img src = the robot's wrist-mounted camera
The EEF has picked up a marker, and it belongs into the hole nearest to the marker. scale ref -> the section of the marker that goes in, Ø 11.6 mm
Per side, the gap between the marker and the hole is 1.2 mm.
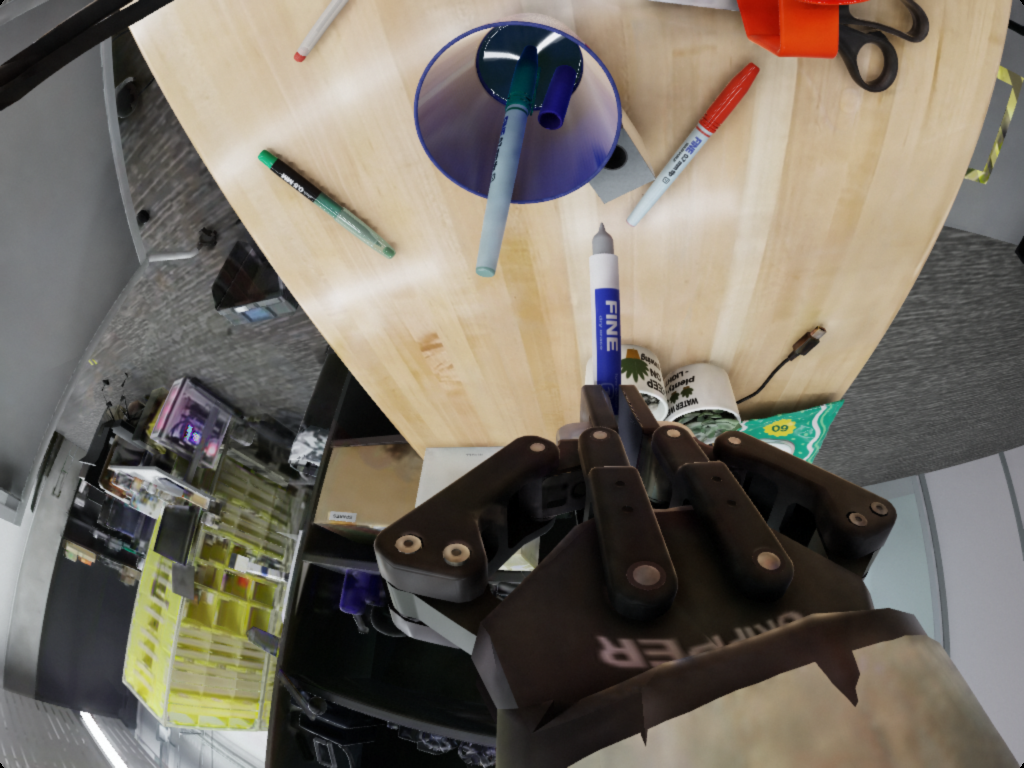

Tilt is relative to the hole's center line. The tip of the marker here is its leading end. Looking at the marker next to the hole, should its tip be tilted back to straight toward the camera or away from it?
Its tip should be tilted back away from the camera.

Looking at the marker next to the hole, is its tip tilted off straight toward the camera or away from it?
Its tip is tilted off toward the camera.

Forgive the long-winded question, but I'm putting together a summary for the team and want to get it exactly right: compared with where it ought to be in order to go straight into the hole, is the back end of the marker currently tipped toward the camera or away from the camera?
Away

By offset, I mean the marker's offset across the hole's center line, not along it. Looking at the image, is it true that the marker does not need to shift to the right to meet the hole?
No

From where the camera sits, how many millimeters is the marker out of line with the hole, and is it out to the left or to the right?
9 mm, to the left

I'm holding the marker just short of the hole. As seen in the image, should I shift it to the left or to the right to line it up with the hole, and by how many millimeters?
To the right, 9 mm
